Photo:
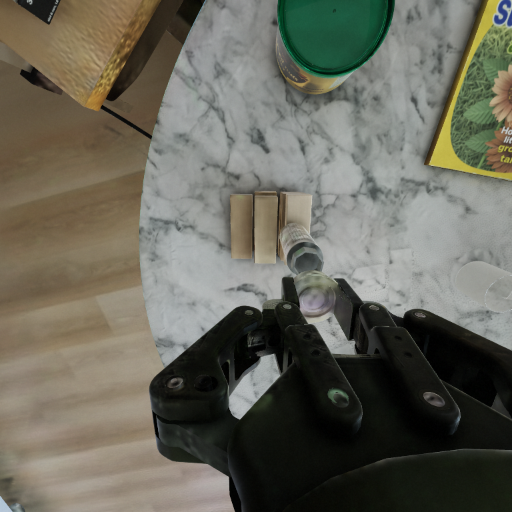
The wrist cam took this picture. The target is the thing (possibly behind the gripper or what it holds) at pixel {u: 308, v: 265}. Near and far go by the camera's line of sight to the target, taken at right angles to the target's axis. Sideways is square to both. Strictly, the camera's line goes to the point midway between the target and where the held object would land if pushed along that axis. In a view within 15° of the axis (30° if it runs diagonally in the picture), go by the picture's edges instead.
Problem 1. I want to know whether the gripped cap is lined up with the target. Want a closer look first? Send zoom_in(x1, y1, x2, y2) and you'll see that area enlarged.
zoom_in(260, 230, 360, 330)
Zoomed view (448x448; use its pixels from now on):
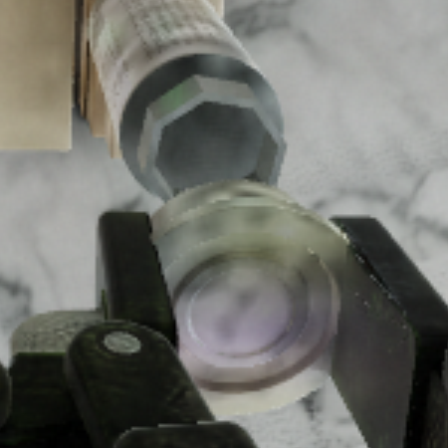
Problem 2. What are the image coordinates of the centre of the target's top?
(215, 159)
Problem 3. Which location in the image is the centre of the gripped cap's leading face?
(225, 263)
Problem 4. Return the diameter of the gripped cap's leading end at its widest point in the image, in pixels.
198 px
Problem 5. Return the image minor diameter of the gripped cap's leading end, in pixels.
161 px
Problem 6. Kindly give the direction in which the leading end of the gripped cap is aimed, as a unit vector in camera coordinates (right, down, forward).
[0.01, -0.45, 0.89]
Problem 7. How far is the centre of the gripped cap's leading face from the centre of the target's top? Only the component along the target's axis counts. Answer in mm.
23.5 mm
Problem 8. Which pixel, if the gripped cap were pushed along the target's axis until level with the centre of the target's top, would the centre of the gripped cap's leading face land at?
(199, 201)
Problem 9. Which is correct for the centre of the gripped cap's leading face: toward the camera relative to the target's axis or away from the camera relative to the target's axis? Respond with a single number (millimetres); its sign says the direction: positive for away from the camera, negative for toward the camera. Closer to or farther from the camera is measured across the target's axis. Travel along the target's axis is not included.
5.6
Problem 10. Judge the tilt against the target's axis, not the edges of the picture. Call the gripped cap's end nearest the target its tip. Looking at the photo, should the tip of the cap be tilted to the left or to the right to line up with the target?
To the left.
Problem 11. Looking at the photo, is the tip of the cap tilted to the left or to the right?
To the right.
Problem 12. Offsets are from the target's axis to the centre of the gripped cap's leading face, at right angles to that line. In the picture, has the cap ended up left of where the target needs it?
Yes
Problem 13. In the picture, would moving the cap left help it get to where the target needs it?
No
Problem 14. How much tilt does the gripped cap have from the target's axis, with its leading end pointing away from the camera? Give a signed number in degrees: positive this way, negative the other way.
-7
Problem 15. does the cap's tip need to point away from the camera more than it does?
yes
